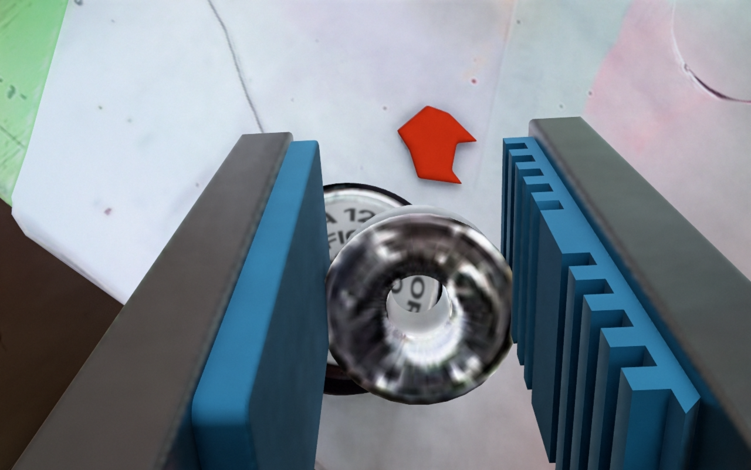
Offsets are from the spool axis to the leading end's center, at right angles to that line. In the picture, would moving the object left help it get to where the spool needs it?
Yes
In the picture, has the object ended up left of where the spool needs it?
No
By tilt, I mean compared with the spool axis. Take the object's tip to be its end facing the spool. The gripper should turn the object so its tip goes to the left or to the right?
So the tip goes to the left.
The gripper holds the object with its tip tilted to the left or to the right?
The tip is tilted to the right.
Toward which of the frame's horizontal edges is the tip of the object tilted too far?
Toward the top edge
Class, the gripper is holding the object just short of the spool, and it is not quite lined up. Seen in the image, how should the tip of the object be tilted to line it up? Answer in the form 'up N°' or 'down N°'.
down 20°
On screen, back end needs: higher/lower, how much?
Higher, 20°
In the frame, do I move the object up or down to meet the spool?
up
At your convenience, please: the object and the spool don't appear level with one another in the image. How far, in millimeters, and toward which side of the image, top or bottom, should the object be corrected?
Toward the top, 3 mm
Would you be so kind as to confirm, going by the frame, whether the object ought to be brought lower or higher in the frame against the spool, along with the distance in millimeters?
Higher, 3 mm
